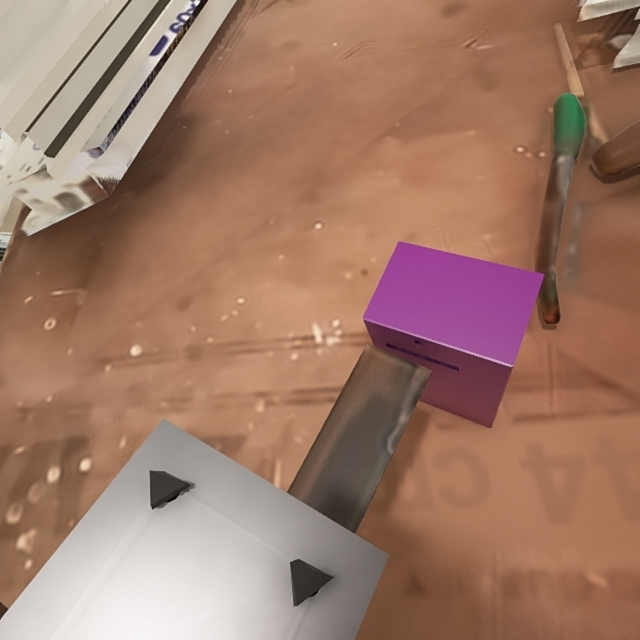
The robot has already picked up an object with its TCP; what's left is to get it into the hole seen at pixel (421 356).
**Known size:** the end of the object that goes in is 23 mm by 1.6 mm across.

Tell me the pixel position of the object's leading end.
(398, 356)
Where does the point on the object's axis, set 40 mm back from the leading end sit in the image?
(341, 470)
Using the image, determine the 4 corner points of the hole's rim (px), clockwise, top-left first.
(385, 342), (459, 367), (458, 371), (386, 346)
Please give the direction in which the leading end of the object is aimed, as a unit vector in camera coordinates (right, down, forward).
[0.48, -0.82, 0.30]
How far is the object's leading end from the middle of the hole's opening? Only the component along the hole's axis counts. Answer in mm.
4 mm
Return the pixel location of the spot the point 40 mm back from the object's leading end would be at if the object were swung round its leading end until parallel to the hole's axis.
(348, 474)
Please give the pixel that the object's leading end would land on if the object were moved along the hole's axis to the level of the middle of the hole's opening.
(403, 346)
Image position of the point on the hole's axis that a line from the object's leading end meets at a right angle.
(416, 367)
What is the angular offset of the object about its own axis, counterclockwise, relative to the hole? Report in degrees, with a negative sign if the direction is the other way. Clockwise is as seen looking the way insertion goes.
-3.6
